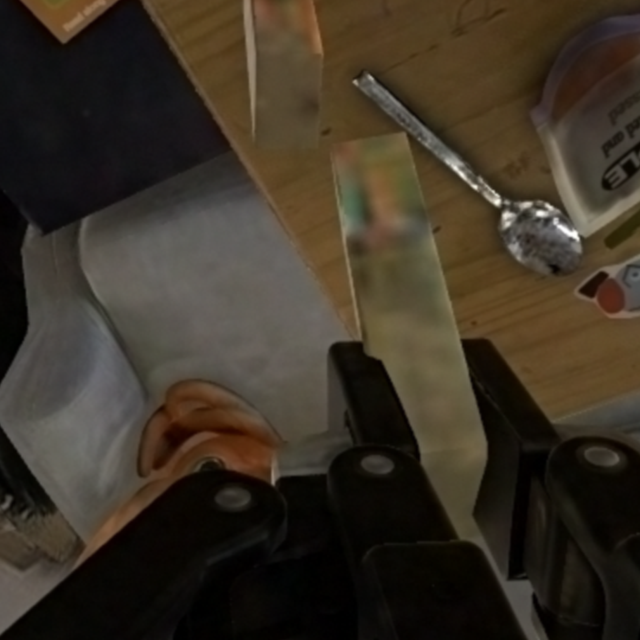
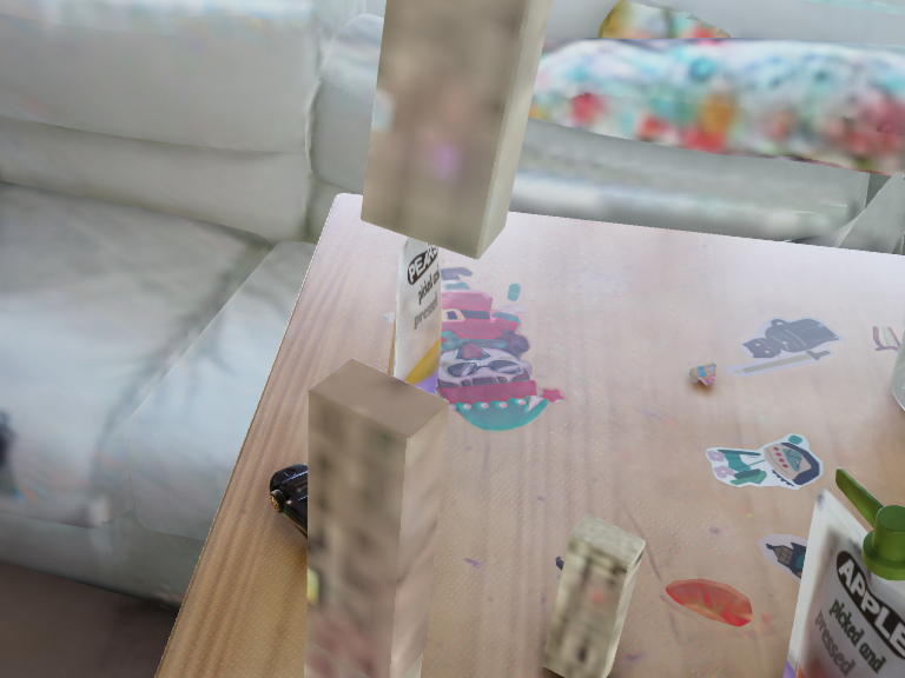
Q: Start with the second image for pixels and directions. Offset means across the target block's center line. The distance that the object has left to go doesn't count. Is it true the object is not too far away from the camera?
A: No
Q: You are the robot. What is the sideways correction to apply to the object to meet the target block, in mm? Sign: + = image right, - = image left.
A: -8.3 mm
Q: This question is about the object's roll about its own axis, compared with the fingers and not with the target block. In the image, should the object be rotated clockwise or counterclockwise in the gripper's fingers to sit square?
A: clockwise
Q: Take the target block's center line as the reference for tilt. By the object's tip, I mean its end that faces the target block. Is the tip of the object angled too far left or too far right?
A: Too far left
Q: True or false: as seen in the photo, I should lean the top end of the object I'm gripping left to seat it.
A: True
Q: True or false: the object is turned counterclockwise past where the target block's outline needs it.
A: True
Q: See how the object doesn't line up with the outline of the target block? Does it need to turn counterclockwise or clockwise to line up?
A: clockwise
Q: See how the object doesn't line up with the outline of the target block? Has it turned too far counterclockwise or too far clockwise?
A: counterclockwise
